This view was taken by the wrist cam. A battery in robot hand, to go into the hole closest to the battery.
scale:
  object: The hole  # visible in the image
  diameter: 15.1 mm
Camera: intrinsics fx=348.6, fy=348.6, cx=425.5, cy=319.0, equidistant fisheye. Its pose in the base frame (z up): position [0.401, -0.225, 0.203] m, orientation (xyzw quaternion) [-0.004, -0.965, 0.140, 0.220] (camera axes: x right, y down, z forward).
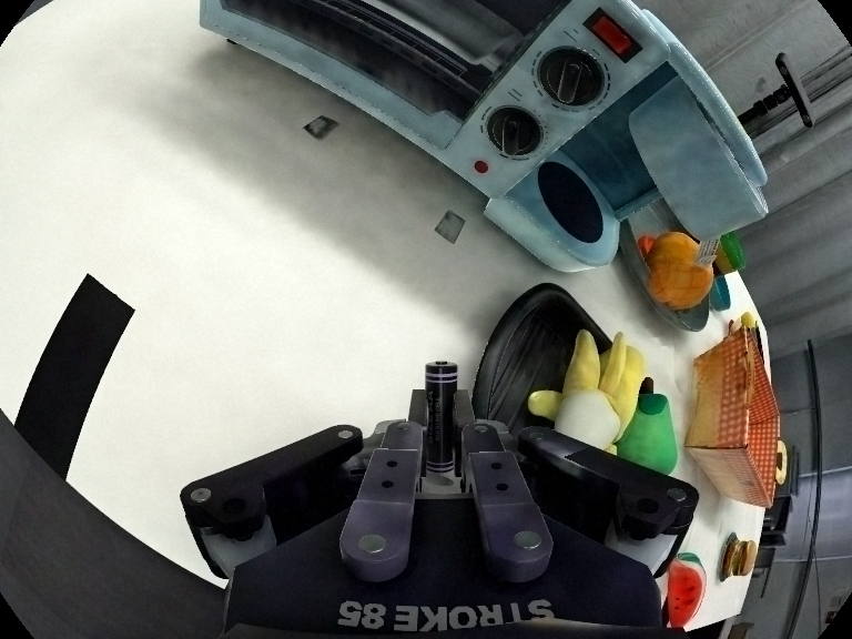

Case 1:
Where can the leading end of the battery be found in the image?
(439, 467)
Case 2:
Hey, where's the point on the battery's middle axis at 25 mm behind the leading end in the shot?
(440, 417)
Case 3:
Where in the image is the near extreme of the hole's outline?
(436, 484)
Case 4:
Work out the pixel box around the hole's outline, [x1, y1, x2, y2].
[420, 473, 454, 486]
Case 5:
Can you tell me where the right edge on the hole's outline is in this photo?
(454, 483)
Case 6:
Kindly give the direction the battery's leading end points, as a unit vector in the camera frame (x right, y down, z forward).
[0.00, 1.00, 0.03]
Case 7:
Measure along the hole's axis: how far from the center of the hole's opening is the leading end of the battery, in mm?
3.3 mm
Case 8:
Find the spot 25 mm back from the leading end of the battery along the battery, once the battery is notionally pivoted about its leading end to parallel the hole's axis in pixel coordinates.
(451, 416)
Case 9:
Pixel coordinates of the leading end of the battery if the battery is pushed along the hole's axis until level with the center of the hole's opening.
(438, 473)
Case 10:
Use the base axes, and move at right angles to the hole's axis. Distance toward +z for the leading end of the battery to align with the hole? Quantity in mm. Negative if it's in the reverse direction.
8.5
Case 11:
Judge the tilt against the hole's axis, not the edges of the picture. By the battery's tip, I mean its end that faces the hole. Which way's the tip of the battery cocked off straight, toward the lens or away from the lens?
Away
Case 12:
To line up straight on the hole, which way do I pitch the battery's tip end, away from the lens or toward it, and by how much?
Toward the lens, 11°
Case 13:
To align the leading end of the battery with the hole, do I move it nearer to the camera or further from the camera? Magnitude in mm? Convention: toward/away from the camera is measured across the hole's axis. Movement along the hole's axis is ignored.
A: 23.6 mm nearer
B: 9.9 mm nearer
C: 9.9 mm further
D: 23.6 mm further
B
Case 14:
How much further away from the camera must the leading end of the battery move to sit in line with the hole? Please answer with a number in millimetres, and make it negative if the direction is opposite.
-9.9
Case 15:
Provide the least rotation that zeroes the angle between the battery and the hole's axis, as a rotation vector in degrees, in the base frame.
[3, -4, -14]
